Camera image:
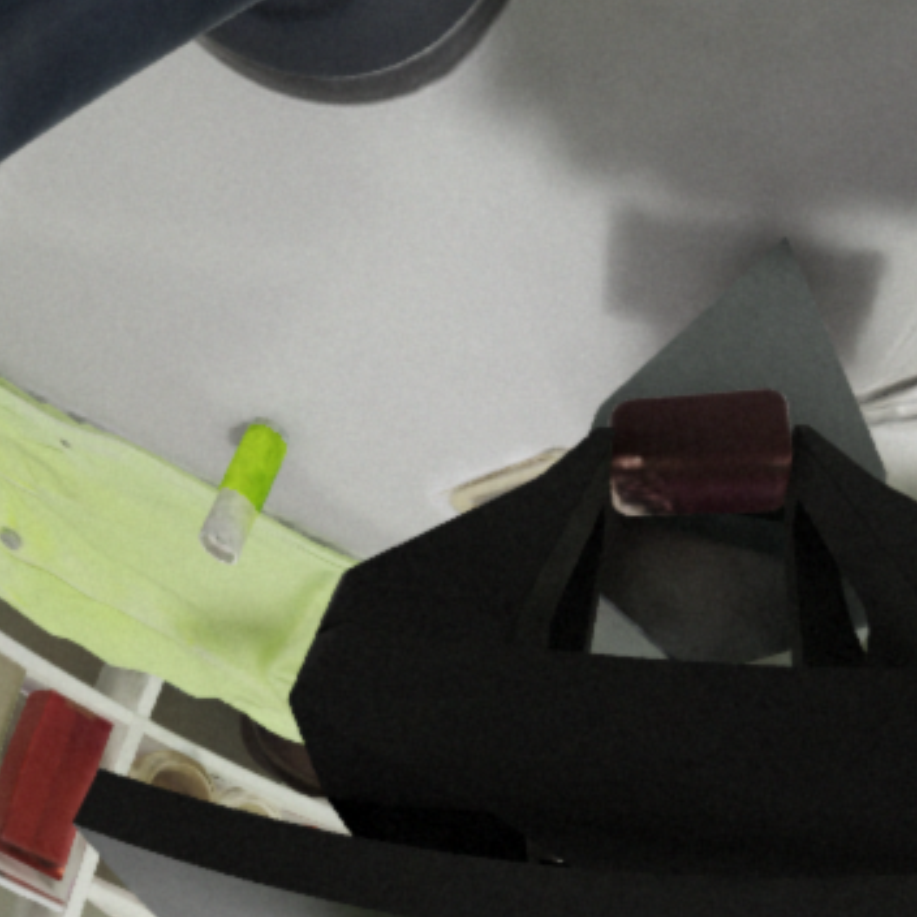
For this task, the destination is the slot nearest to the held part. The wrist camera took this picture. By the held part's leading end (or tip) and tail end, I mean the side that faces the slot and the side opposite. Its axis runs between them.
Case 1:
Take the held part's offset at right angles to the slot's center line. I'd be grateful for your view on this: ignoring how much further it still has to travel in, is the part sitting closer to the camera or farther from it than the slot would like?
farther
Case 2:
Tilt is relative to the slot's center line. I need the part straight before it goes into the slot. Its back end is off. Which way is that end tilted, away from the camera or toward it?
Toward the camera.
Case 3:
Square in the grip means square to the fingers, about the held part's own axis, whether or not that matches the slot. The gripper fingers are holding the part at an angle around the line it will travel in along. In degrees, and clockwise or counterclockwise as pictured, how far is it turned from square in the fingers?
4 degrees, counterclockwise
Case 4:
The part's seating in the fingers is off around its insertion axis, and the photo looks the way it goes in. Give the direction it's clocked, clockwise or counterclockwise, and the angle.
counterclockwise, 4°
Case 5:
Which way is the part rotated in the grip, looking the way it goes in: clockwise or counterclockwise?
counterclockwise
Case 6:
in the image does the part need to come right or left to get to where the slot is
right
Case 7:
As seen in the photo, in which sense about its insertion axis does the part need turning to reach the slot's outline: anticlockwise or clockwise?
clockwise
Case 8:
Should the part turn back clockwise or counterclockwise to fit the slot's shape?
clockwise
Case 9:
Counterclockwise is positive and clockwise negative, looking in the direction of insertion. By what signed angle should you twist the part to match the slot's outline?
-13°
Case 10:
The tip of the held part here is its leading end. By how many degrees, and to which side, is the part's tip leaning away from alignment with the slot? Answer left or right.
9 degrees, right
